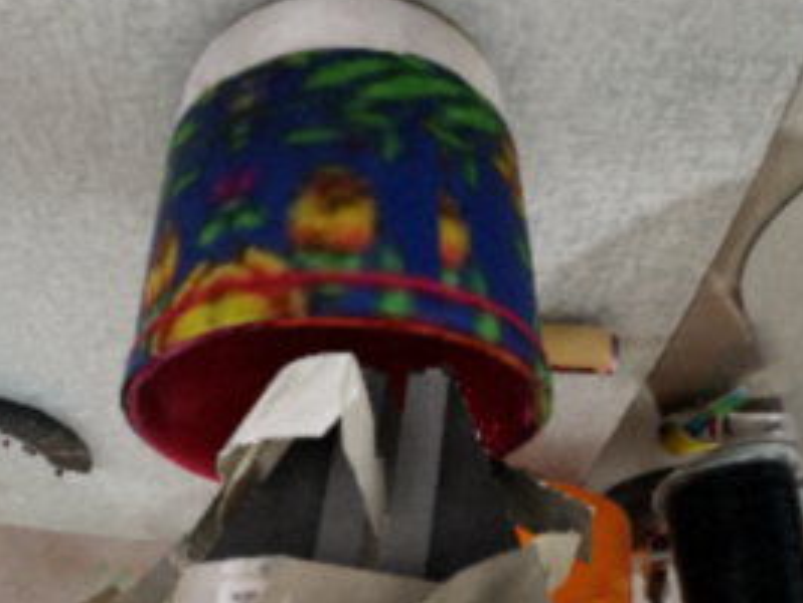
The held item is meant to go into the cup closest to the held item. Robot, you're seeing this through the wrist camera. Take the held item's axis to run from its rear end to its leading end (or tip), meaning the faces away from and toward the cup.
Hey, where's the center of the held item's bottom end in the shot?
(382, 477)
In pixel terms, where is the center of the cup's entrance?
(336, 425)
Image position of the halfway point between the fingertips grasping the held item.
(403, 412)
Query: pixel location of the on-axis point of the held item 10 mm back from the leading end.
(382, 531)
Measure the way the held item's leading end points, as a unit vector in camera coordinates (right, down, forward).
[0.02, -0.65, 0.76]
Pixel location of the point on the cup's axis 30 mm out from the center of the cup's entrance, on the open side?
(334, 578)
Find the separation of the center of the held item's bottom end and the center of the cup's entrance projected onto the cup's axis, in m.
0.0160 m
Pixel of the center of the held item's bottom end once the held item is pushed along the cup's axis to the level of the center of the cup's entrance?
(381, 392)
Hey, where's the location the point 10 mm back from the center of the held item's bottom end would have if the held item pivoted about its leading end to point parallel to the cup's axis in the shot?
(383, 534)
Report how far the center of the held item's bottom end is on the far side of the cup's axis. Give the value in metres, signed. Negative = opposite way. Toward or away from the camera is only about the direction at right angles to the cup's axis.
-0.0134
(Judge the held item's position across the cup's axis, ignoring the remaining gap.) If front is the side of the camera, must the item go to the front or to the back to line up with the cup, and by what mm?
To the back, 13.4 mm.
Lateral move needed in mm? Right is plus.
-8.1 mm
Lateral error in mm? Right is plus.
8.1 mm
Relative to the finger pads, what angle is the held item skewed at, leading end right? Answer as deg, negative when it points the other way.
-9.1
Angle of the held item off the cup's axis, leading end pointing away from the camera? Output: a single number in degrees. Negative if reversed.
+5.6
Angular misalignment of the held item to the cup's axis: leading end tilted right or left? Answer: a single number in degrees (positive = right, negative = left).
+1.1
